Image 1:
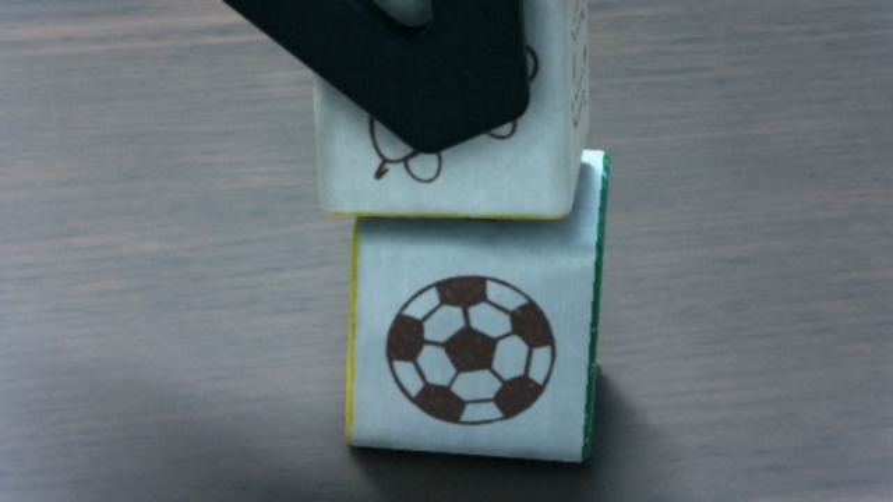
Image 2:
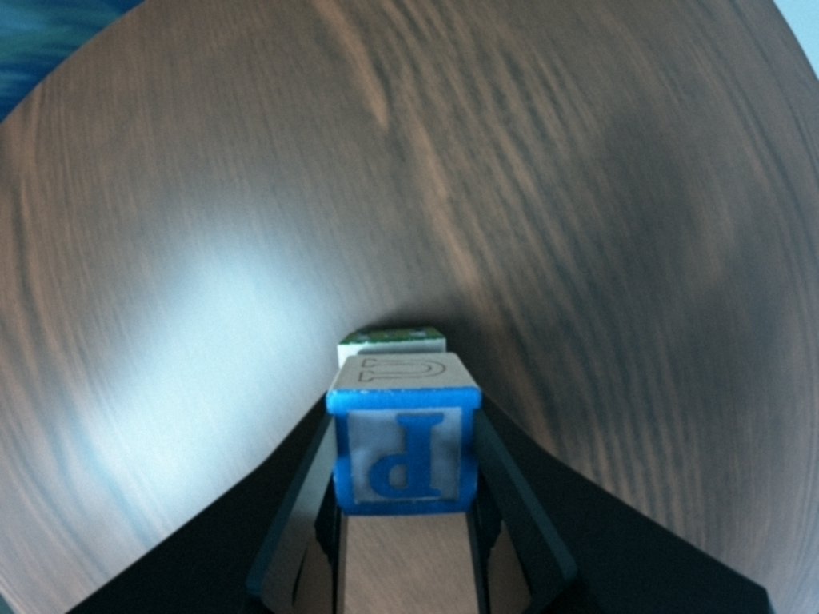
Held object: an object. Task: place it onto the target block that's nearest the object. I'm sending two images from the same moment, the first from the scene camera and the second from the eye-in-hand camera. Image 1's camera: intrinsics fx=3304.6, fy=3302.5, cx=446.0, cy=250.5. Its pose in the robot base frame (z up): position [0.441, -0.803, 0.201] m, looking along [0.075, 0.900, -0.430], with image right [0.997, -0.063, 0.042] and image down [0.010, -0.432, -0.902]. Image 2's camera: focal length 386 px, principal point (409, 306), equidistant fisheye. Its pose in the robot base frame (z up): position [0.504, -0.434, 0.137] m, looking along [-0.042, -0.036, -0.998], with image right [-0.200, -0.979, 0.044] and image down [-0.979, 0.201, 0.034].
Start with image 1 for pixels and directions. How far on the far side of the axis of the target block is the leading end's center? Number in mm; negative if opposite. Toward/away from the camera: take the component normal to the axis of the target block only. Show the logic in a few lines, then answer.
Image 1: leading end at (458, 170), target block at (485, 186)
Image 2: leading end at (402, 406), target block at (394, 392)
Let g be the gap along the axis, d the offset away from image 1's camera, and s the offset to the right in image 1
s ≈ -3.5 mm
In image 1 it looks 1.9 mm out along the axis: 0.91 g + 0.41 d = 1.9
In image 2 it looks 1.9 mm across the axis (right is positive): -1.0 d - 0.09 s = 1.9
Solving: g = 2.8 mm, d = -1.6 mm
Final answer: -1.6

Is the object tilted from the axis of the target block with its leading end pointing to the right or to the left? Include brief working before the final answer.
Leading end at (458, 170)
10 mm back along its center line: (455, 95)
If it were straight, that would be at (461, 96)
The difference has a component of 6.3 px to the left
At about 8.15 px/mm, that's 6.3 / 8.15 = 0.8 mm
Its back end leans asin(0.8 / 10) = 5° that way, so its leading end points to the right
Final answer: right

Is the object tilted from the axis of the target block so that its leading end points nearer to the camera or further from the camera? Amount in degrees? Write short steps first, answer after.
Leading end at (458, 170)
10 mm back along its center line: (455, 95)
If it were straight, that would be at (461, 96)
The difference has a component of 0.4 px further from the camera
At about 3.16 px/mm, that's 0.4 / 3.16 = 0.1 mm
Its back end leans asin(0.1 / 10) = 1° that way, so its leading end points nearer to the camera
Final answer: nearer, 1 deg

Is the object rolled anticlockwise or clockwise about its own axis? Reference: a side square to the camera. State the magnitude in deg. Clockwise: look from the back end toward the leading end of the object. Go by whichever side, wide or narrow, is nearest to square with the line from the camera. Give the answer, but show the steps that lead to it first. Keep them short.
Across its leading end, its midline runs from (336, 168) to (581, 172)
Square to the camera, that would run from (335, 175) to (581, 165)
So it's rolled about 8° clockwise
Final answer: clockwise, 8 deg
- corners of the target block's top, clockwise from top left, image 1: (374, 131), (611, 147), (604, 246), (350, 229)
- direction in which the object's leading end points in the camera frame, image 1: [0.04, 0.91, 0.42]
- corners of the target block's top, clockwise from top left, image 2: (336, 342), (445, 335), (450, 438), (347, 445)
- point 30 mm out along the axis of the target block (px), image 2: (395, 428)
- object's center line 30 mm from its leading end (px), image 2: (405, 458)
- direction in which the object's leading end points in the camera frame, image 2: [-0.04, -0.11, 0.99]
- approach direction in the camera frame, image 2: [-0.04, -0.03, 1.00]
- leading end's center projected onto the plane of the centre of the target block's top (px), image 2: (401, 403)
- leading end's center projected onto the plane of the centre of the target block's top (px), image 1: (457, 190)
